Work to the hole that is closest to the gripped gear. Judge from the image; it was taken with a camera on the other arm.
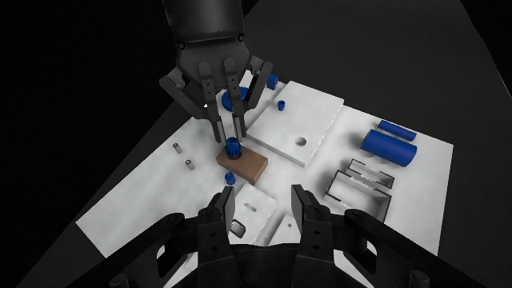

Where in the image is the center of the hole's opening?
[234, 153]
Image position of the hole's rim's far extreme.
[232, 146]
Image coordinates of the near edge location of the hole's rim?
[236, 159]
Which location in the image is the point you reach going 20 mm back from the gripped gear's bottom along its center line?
[231, 140]
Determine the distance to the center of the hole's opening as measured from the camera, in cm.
28.1 cm
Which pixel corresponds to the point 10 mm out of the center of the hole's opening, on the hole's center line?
[233, 149]
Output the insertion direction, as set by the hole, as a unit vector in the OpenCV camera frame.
[0.06, 0.57, 0.82]
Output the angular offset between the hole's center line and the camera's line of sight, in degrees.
33.4°
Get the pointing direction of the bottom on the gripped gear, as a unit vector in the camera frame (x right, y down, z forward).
[0.04, 0.75, 0.66]
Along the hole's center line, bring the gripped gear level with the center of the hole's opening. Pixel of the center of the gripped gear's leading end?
[234, 153]
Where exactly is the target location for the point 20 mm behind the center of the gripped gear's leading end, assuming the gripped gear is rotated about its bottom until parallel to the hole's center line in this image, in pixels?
[231, 143]
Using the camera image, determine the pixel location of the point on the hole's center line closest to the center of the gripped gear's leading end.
[233, 151]
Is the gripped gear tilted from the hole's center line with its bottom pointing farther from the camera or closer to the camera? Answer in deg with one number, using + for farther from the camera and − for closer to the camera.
-12.9
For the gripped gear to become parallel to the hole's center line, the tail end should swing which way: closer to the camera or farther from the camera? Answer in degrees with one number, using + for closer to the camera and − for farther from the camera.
12.9
